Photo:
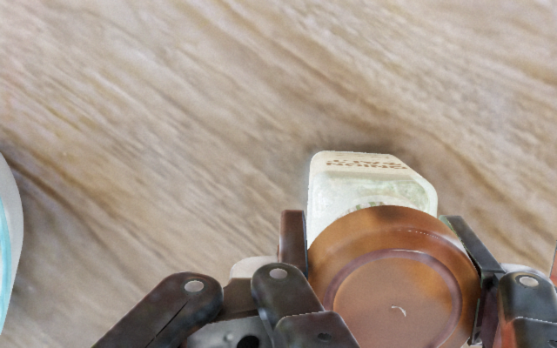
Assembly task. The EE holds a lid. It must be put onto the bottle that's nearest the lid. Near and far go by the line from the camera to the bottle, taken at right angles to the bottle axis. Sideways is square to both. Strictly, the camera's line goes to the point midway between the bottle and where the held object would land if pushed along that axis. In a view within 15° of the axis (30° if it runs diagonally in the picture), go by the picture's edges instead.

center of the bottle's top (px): x=377, y=258
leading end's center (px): x=384, y=280
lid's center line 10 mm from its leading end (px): x=390, y=303
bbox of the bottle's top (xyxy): [313, 195, 442, 319]
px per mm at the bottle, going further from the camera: 3.3
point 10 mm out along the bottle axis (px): x=381, y=268
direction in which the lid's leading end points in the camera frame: [0.01, -0.39, 0.92]
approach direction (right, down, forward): [0.07, -0.14, 0.99]
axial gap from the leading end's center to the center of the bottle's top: 18.0 mm
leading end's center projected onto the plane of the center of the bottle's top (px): x=376, y=260
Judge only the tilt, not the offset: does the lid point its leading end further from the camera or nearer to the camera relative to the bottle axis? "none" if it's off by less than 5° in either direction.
nearer
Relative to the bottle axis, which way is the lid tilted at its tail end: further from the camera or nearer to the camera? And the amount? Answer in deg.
15° further
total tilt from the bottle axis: 15°
